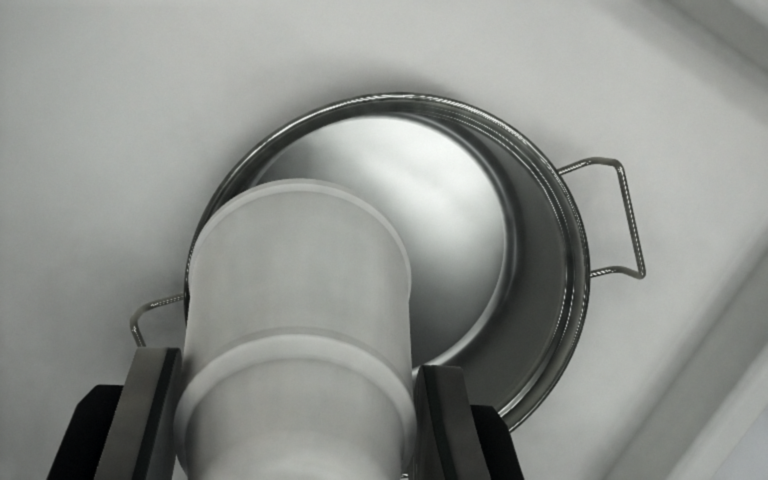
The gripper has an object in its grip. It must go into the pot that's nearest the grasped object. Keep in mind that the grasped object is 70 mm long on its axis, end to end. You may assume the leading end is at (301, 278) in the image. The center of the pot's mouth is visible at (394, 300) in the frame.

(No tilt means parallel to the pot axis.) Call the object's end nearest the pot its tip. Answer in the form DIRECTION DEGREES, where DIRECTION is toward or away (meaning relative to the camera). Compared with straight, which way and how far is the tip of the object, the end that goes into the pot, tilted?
toward 9

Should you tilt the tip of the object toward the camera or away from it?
away

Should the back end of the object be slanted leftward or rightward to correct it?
It should be slanted rightward.

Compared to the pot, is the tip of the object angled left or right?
Right.

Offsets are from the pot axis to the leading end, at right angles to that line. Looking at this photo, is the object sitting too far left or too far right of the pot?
It's sitting too far left.

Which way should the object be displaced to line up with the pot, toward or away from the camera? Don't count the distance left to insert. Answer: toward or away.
away

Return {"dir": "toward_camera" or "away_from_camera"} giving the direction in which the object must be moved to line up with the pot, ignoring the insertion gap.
{"dir": "away_from_camera"}

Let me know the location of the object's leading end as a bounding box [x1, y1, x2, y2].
[190, 177, 409, 367]

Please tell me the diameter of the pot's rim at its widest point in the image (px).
398 px

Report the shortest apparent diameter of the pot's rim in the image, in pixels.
367 px

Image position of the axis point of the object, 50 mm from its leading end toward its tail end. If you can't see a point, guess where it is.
(296, 436)

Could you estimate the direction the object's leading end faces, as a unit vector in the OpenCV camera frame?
[-0.07, -0.46, 0.89]

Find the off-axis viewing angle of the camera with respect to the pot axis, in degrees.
23°

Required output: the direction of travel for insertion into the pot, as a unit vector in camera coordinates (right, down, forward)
[-0.15, -0.29, 0.95]

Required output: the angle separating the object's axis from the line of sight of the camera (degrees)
30°

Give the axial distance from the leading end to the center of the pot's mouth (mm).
20.8 mm

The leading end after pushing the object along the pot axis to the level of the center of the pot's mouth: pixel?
(295, 248)

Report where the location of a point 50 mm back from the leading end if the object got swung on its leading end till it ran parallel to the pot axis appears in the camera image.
(321, 385)

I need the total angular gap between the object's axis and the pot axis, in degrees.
11°
